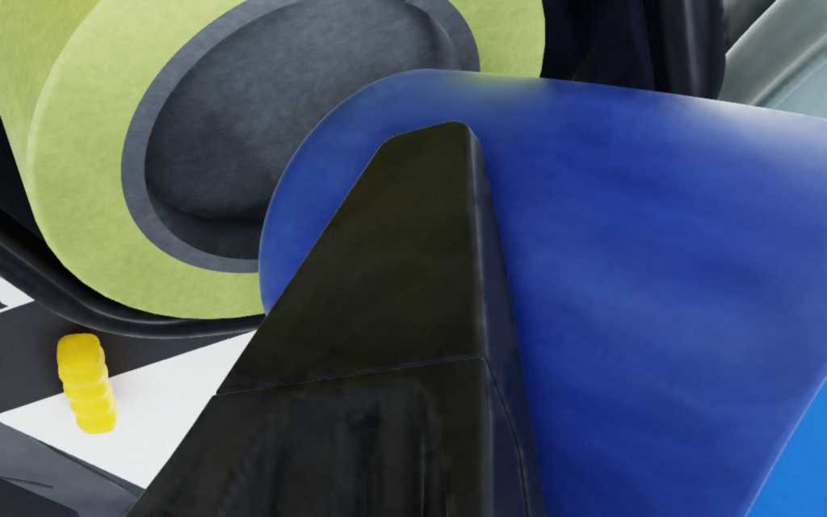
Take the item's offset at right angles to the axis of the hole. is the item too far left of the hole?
no
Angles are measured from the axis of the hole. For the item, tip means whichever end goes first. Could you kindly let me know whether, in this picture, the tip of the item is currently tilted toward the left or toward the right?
The tip is tilted toward the left.
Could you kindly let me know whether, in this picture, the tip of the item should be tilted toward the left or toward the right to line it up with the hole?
The tip should be tilted toward the right.
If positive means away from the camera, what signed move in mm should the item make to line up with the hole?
-6.3 mm
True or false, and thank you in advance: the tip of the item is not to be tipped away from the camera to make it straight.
True
